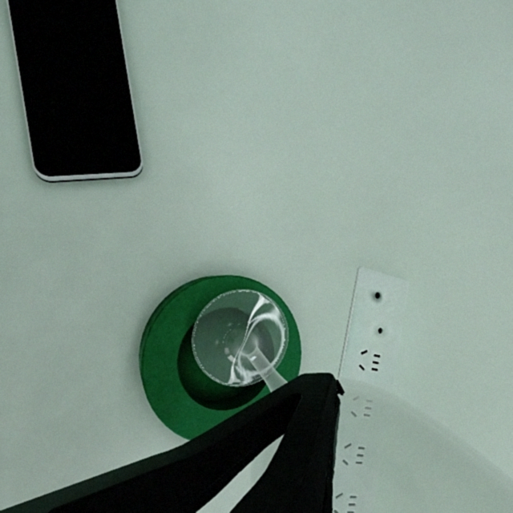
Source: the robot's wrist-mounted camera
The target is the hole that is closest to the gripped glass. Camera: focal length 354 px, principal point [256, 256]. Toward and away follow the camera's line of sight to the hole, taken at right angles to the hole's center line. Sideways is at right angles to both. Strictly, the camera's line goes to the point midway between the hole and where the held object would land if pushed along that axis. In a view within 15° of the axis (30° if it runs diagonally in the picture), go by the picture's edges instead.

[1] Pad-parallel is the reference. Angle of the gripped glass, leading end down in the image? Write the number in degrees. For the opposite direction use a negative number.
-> 0
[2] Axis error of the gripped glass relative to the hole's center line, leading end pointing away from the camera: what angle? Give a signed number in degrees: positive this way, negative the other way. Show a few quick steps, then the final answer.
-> If it were straight, the gripped glass would be seen about 21° from end-on
It's seen about 19° from end-on
Its back end leans 21 - 19 = 2° closer to the camera, so its leading end points farther from the camera
=> 2
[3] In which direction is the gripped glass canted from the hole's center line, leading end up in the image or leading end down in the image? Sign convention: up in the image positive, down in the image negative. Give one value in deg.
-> 10
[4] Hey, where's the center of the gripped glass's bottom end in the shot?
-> [241, 337]
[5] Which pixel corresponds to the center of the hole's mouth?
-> [228, 358]
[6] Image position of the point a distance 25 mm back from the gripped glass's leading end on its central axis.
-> [248, 348]
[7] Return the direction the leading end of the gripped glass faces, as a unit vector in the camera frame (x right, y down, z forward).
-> [-0.24, -0.05, 0.97]
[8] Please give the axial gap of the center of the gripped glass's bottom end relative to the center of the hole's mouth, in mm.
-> 15.0
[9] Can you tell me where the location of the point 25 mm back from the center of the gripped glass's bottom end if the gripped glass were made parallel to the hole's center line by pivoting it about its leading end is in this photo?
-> [254, 343]
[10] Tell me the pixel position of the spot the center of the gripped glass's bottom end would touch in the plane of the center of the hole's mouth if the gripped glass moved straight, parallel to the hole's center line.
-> [234, 334]
